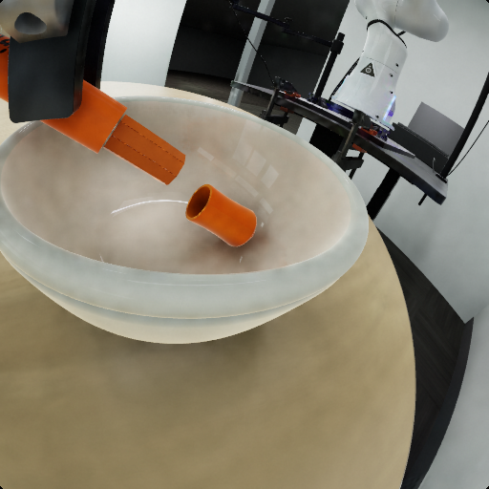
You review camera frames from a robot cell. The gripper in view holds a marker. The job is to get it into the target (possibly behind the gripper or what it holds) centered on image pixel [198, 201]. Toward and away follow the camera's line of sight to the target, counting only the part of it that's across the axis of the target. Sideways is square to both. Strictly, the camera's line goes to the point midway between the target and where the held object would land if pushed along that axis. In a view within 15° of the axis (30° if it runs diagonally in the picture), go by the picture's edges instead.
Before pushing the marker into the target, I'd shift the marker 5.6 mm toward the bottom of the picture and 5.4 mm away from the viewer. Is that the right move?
Yes. It's already straight, so go ahead.

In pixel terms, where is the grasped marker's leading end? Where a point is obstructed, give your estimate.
(174, 169)

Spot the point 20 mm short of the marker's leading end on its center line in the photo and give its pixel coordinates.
(128, 140)

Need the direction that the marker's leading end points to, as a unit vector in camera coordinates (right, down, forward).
[0.65, 0.37, 0.66]

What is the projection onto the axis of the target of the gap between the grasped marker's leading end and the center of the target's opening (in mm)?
18.1

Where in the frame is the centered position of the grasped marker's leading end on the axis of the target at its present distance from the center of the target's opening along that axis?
(162, 180)

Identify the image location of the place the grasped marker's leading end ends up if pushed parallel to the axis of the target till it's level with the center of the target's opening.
(210, 193)
